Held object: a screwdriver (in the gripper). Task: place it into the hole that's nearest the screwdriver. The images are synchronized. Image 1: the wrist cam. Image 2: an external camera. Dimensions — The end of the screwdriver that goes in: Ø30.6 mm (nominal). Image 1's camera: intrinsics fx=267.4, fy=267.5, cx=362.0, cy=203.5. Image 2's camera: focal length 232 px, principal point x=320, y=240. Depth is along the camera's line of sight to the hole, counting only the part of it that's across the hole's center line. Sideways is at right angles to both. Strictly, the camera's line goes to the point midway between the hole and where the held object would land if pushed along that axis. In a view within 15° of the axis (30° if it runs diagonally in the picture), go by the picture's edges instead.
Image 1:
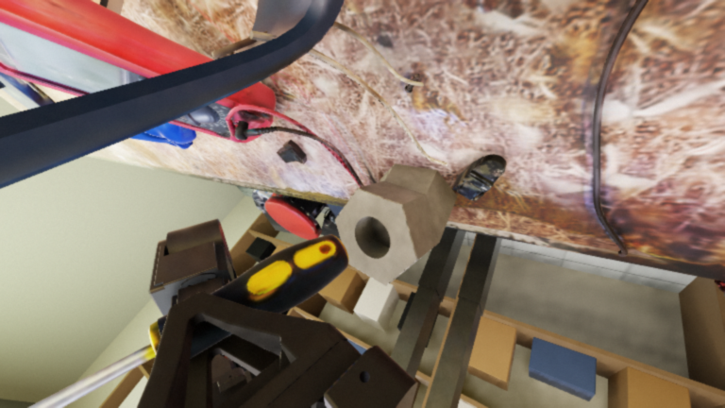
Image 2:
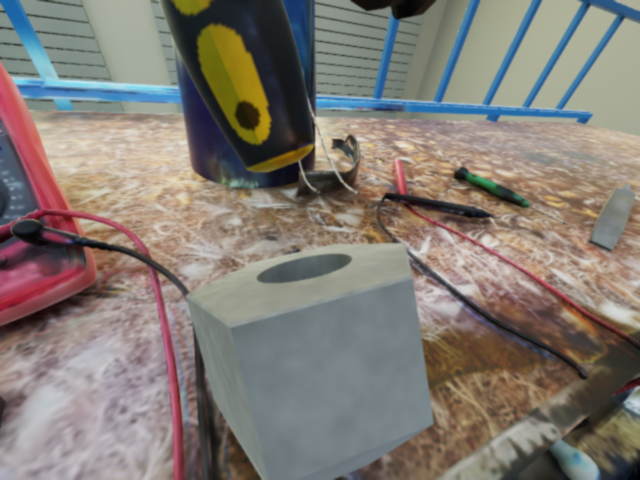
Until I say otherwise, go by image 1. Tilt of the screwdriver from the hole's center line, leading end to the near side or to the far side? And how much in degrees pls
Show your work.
If it were straight, the screwdriver would be seen about 49° from end-on
It's seen about 65° from end-on
Its tail end leans 65 - 49 = 16° to the far side, so its leading end points to the near side
Final answer: Near side, 16°
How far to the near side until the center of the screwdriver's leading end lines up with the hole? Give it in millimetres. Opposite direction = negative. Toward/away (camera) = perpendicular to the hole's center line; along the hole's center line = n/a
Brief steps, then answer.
Image 1: leading end at x=341, y=249, hole at x=371, y=237
Image 2: leading end at x=284, y=165, hole at x=304, y=266
Let g be the gap along the axis, d the offset away from image 1's camera, and s the offset downward in image 1
s ≈ -2.3 mm
In image 1 it looks 21.2 mm out along the axis: 0.66 g + 0.75 d + 0.01 s = 21.2
In image 2 it looks 34.9 mm out along the axis: 0.98 g - 0.17 d - 0.14 s = 34.9
Solving: g = 34.9 mm, d = -2.4 mm
Final answer: -2.4
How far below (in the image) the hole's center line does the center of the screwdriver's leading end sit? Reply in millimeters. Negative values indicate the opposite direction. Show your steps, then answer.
Leading end at x=341, y=249, hole at x=371, y=237
Gap along the axis ≈ 35.0 mm
Pushed straight in, it lands at x=372, y=233
Its miss has a component of 3.1 px toward the top of the picture
Scale that way ≈ 1.34 px/mm
Offset = 3.1 / 1.34 = 2.3 mm
Final answer: -2.3
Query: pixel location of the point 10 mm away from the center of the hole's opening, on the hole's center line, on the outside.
x=363, y=242
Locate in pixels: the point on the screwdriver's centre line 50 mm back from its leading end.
x=266, y=289
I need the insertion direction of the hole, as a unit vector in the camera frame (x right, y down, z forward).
[0.62, -0.21, 0.76]
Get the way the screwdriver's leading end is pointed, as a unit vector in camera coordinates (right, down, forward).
[0.77, -0.34, 0.54]
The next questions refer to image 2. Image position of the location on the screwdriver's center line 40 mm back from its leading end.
x=230, y=24
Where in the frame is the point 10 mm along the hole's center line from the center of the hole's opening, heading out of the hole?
x=299, y=238
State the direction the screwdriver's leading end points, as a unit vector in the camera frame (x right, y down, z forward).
[0.32, 0.87, 0.36]
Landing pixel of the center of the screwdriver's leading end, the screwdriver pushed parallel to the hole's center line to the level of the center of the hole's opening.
x=304, y=264
